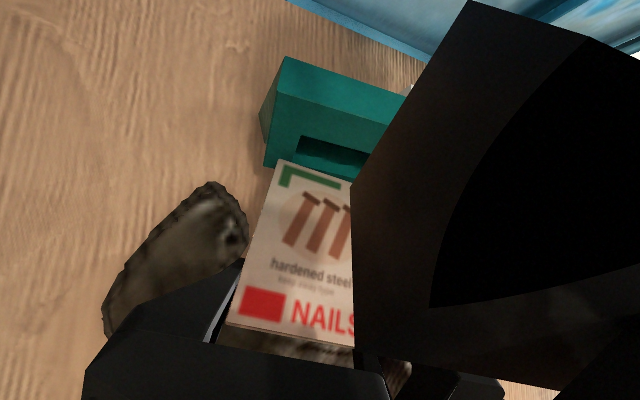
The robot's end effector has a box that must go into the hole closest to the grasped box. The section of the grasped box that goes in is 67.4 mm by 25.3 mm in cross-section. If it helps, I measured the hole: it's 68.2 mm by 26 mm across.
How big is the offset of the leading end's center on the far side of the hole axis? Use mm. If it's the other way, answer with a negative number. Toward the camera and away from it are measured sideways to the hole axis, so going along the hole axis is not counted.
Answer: 14.6

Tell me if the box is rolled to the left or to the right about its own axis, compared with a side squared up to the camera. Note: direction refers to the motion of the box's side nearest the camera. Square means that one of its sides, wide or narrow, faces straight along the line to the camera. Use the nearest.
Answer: Right

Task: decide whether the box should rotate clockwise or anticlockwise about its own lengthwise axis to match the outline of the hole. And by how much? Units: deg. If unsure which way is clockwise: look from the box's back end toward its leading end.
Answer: 1° anticlockwise

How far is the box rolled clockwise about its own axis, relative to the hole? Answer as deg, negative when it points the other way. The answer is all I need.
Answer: 1
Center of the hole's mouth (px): (347,163)
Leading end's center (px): (323,184)
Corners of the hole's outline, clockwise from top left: (300,134), (406,163), (385,185), (291,162)
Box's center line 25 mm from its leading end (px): (317,217)
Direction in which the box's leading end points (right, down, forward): [0.15, -0.84, 0.52]
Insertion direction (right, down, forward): [0.06, -0.85, 0.53]
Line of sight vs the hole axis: 50°
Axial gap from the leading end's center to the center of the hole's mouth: 6.9 mm
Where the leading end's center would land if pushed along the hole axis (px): (323,176)
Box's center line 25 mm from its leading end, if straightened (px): (321,217)
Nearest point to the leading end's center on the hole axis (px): (347,171)
